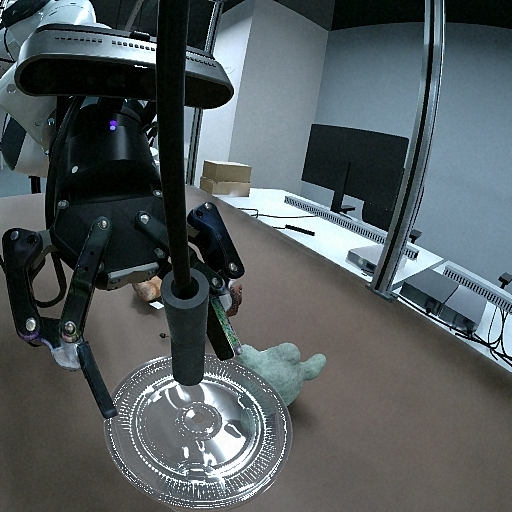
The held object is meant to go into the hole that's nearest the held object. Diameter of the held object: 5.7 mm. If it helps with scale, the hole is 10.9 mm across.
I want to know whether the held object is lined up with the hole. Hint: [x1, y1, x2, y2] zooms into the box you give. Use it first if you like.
[100, 240, 220, 360]
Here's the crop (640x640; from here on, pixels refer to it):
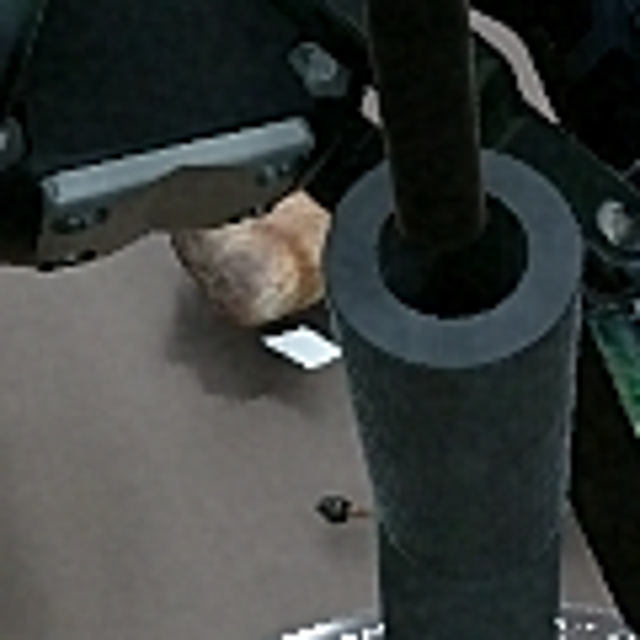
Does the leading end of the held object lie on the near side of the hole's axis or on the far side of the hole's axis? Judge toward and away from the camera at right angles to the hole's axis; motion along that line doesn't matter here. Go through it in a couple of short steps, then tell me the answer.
Leading end at (442, 216), hole at (452, 250)
Gap along the axis ≈ 9.3 mm
Pushed straight in, it lands at (447, 290)
Its miss has a component of 39.7 px to the near side
Scale that way ≈ 12.31 px/mm
Offset = 39.7 / 12.31 = 3.2 mm
Answer: near side
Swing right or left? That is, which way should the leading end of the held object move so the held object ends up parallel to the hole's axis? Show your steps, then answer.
Leading end at (442, 216)
10 mm back along its center line: (428, 112)
If it were straight, that would be at (436, 121)
The difference has a component of 7.4 px left
At about 17.05 px/mm, that's 7.4 / 17.05 = 0.4 mm
Its rear end leans asin(0.4 / 10) = 2° that way, so its leading end points right
Answer: left
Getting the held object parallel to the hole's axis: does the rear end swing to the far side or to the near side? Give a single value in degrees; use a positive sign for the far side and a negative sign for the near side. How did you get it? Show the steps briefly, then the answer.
Leading end at (442, 216)
10 mm back along its center line: (428, 112)
If it were straight, that would be at (436, 121)
The difference has a component of 10.2 px to the far side
At about 13.73 px/mm, that's 10.2 / 13.73 = 0.7 mm
Its rear end leans asin(0.7 / 10) = 4° that way, so its leading end points to the near side
Answer: -4
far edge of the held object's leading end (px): (440, 181)
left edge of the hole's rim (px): (374, 254)
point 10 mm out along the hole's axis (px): (447, 168)
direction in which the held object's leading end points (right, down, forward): [-0.13, 0.68, 0.72]
